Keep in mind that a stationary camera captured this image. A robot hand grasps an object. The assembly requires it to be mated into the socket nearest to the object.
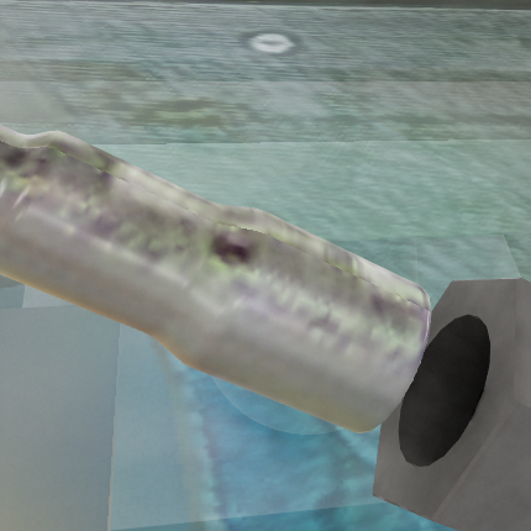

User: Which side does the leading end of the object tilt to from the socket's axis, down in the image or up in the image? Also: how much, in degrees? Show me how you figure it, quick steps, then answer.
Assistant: Leading end at (389, 358)
50 mm back along its center line: (71, 217)
If it were straight, that would be at (69, 220)
The difference has a component of 3.5 px up in the image
At about 7.68 px/mm, that's 3.5 / 7.68 = 0.5 mm
Its back end leans asin(0.5 / 50) = 1° that way, so its leading end points down in the image
=> Down, 1 degree
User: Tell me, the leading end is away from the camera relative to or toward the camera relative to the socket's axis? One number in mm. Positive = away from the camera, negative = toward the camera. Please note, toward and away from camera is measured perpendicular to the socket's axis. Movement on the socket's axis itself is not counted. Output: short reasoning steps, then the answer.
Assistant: Leading end at (389, 358), socket at (442, 388)
Gap along the axis ≈ 11.1 mm
Pushed straight in, it lands at (449, 384)
Its miss has a component of 4.5 px toward the camera
Scale that way ≈ 2.89 px/mm
Offset = 4.5 / 2.89 = 1.6 mm
=> -1.6
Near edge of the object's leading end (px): (420, 371)
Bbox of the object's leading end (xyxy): [348, 287, 434, 434]
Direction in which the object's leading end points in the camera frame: [0.81, 0.43, 0.40]
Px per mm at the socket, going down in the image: 6.4
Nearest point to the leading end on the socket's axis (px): (383, 363)
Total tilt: 1 degree
